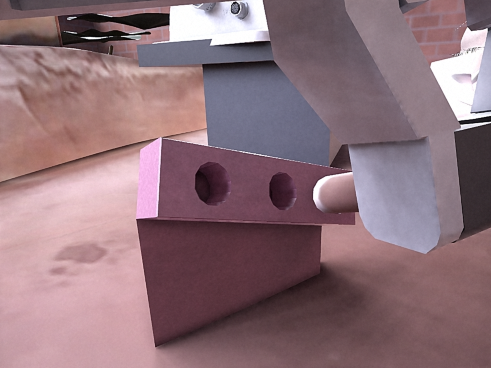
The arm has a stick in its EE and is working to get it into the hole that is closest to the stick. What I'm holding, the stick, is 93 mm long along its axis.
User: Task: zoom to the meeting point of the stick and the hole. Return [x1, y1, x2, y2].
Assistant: [260, 110, 400, 250]
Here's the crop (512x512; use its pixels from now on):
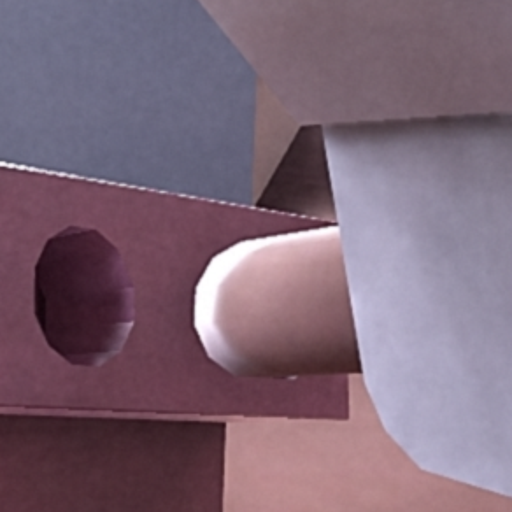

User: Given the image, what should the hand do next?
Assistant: Swing the stick's rear end 3.1 degrees up in the image and 17.1 degrees away from the camera, pivoting on its leading end. Shift the stick 3.3 mm up in the image. Then push it straight in.

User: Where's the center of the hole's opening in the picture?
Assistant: [84, 296]

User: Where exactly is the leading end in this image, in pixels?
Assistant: [253, 309]

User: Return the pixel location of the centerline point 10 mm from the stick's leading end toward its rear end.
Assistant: [319, 310]

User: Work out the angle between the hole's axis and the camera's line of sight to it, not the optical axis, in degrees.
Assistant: 40.8 degrees

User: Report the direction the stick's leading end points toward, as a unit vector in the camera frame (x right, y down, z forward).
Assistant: [-0.30, 0.03, 0.95]

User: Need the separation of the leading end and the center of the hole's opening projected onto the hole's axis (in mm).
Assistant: 21.7 mm

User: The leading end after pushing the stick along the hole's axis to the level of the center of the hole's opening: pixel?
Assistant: [91, 327]

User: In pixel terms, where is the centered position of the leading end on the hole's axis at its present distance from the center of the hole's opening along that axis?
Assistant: [244, 273]
